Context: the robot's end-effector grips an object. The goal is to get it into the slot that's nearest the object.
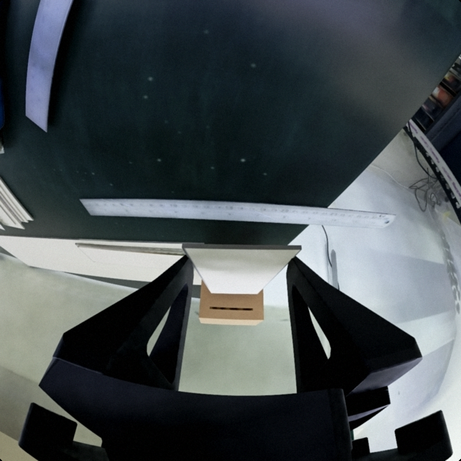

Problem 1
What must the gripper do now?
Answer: Tilt the object's back end 4° right and 8° up in the image, pivoting on its leading end. Shift the object 1 mm left and 13 mm down in the image. Then push it straight in.
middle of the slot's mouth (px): [231, 308]
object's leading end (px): [234, 293]
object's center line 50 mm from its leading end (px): [235, 286]
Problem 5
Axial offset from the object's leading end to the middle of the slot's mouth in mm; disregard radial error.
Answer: Can't tell exactly when looking along the axis: probably 19 to 47 mm. A side view would settle it.
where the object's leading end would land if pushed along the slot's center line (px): [232, 298]
